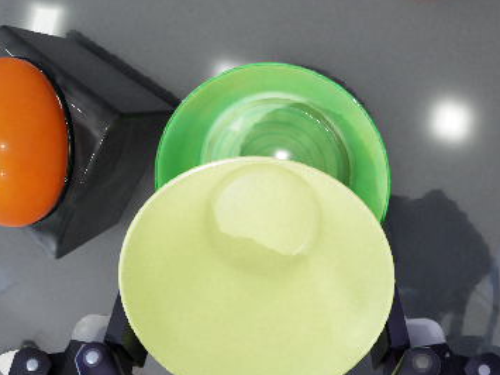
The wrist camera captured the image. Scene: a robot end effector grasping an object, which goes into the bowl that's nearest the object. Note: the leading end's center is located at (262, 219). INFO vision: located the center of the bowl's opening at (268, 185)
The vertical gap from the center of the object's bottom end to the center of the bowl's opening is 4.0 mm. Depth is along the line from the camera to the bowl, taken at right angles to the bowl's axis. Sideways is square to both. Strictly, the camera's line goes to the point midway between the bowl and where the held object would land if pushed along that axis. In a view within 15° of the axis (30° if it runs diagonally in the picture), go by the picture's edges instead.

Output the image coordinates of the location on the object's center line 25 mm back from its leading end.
(260, 235)

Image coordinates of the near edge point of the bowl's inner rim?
(324, 77)

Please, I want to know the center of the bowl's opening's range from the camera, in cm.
17.8 cm

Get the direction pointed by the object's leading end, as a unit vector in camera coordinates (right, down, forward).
[0.04, -0.06, 1.00]

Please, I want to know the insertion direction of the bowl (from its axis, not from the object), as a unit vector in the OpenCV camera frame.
[0.16, -0.09, 0.98]

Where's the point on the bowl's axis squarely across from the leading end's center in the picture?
(266, 187)

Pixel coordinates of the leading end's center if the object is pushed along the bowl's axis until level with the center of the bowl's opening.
(263, 216)

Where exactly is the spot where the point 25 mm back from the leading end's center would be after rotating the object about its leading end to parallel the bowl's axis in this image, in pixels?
(253, 236)

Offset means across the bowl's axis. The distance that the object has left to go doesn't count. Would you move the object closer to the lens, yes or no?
Yes

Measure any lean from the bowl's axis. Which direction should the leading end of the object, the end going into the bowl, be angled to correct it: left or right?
right

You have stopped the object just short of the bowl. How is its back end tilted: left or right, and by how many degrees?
Right, 5.2°

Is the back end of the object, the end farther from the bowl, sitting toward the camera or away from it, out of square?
Toward the camera
